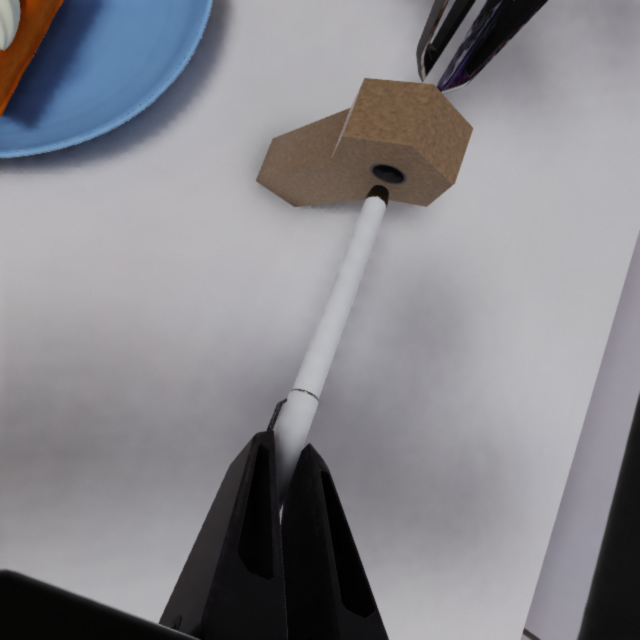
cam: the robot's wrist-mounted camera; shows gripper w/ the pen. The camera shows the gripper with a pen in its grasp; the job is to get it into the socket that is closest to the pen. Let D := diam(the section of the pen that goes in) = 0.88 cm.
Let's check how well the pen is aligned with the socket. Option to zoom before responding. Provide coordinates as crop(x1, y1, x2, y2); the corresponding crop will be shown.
crop(310, 150, 450, 290)
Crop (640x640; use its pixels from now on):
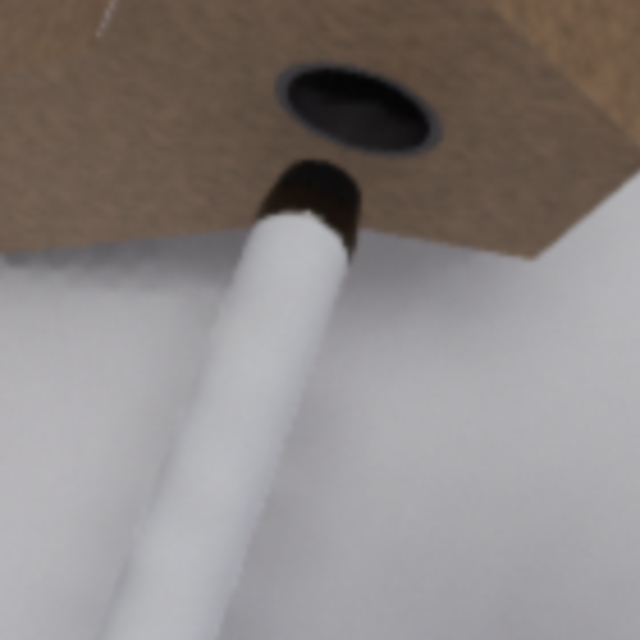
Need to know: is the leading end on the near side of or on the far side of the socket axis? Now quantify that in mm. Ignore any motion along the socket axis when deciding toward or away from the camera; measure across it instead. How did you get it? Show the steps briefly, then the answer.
Leading end at x=325, y=175, socket at x=358, y=111
Gap along the axis ≈ 5.0 mm
Pushed straight in, it lands at x=344, y=124
Its miss has a component of 17.1 px to the far side
Scale that way ≈ 5.46 px/mm
Offset = 17.1 / 5.46 = 3.1 mm
=> 3.1 mm to the far side
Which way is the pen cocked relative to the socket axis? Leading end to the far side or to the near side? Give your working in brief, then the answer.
If it were straight, the pen would be seen about 65° from end-on
It's seen about 46° from end-on
Its tail end leans 65 - 46 = 19° to the near side, so its leading end points to the far side
=> Far side
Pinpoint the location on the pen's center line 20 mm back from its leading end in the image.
x=262, y=347
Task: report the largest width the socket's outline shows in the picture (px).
150
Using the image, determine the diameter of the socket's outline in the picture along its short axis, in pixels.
70
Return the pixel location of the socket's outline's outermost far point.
x=346, y=143
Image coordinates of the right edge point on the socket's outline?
x=428, y=135
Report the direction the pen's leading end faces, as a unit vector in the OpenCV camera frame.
[0.31, -0.82, 0.48]
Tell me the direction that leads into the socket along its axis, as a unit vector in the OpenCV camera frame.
[0.34, -0.93, 0.16]
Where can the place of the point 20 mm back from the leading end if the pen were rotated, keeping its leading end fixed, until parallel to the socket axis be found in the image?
x=250, y=386
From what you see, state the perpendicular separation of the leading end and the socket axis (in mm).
3.2
